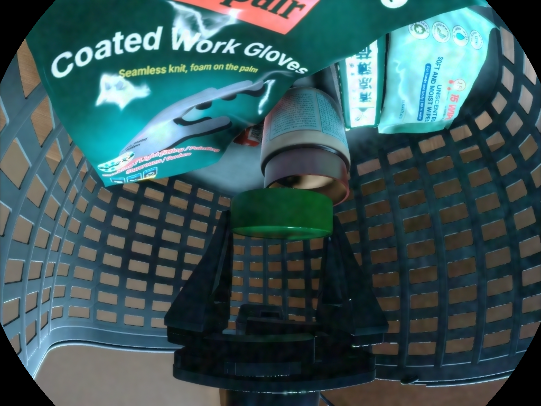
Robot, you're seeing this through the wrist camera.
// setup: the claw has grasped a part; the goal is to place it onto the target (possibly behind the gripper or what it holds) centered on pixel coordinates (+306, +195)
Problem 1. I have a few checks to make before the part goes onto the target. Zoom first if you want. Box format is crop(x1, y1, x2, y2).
crop(140, 90, 380, 330)
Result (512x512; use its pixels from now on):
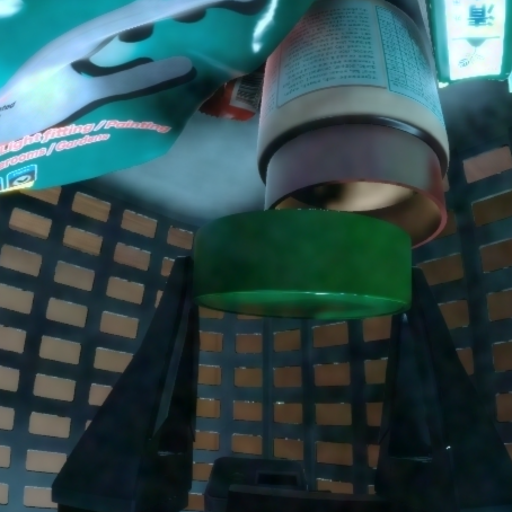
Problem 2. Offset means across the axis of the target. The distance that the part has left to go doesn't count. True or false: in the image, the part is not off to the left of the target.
False
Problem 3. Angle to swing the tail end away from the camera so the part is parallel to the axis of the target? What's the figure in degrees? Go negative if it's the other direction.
-7
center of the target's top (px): [355, 226]
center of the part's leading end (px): [303, 244]
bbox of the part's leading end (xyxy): [196, 208, 410, 267]
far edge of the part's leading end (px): [308, 267]
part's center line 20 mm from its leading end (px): [301, 307]
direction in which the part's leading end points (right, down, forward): [0.04, -0.96, 0.27]
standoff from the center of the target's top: 0.67 cm
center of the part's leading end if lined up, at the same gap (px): [356, 245]
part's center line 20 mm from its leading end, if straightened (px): [301, 306]
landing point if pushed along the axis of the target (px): [303, 225]
